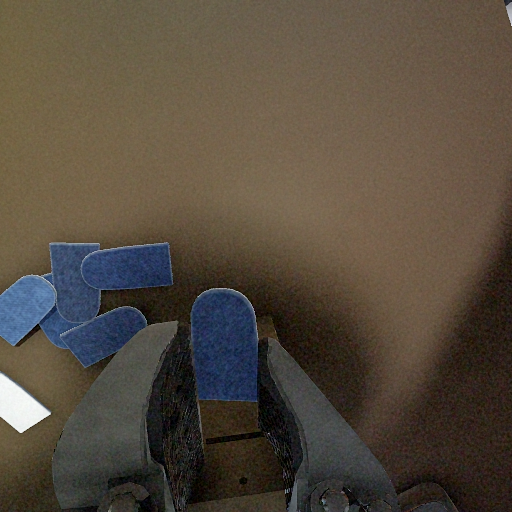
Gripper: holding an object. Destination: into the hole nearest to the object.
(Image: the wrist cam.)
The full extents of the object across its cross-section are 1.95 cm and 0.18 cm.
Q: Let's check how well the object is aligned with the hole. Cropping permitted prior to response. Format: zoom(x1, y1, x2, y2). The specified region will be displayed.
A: zoom(150, 260, 380, 490)
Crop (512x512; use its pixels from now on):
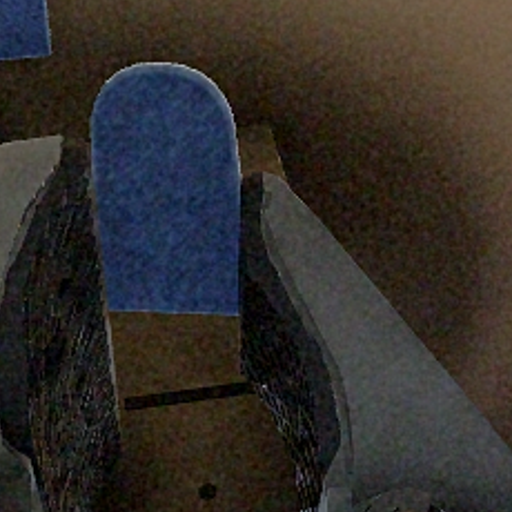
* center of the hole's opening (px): (194,395)
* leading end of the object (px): (176,309)
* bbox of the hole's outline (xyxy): [123, 379, 266, 411]
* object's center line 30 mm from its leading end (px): (161,115)
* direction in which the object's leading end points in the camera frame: [0.04, 0.92, 0.40]
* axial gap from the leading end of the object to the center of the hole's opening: 17.4 mm
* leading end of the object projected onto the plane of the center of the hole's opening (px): (185,408)
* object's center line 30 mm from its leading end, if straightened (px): (160,114)
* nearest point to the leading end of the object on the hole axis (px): (187,297)
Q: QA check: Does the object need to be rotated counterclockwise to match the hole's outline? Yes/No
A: Yes
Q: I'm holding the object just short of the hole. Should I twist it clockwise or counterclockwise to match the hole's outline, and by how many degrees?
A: Counterclockwise, 13 degrees.
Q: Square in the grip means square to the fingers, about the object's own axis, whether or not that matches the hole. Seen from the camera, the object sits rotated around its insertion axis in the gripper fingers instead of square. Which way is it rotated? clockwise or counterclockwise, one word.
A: clockwise
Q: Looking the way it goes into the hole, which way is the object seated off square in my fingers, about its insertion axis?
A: Clockwise
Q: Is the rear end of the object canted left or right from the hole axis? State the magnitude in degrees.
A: 0 degrees
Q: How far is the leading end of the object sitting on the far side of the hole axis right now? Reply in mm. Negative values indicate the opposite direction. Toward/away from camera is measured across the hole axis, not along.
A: -2.3
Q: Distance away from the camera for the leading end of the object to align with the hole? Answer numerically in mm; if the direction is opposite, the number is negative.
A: 2.3
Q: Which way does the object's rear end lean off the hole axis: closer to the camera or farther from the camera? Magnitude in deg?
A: 0 degrees
